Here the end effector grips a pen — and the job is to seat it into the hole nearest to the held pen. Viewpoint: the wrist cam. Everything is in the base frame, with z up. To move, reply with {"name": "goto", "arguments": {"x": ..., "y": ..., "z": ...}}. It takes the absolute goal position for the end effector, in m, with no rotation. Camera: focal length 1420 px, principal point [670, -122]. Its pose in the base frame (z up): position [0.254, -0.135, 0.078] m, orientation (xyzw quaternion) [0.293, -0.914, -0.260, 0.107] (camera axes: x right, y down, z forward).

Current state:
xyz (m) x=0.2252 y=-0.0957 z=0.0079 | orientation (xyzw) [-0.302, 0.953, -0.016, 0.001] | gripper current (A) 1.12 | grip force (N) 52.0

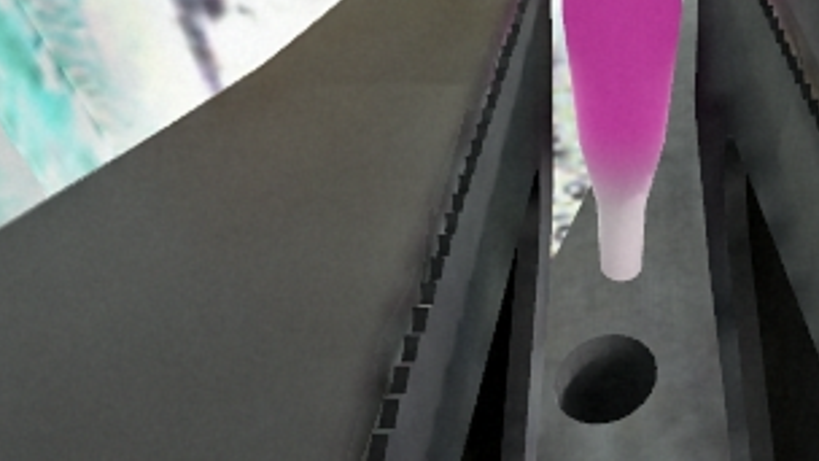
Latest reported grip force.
52.0 N
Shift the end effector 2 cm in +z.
{"name": "goto", "arguments": {"x": 0.2252, "y": -0.0957, "z": 0.0279}}
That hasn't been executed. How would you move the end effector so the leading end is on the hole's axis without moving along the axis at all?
{"name": "goto", "arguments": {"x": 0.2264, "y": -0.0944, "z": 0.0145}}
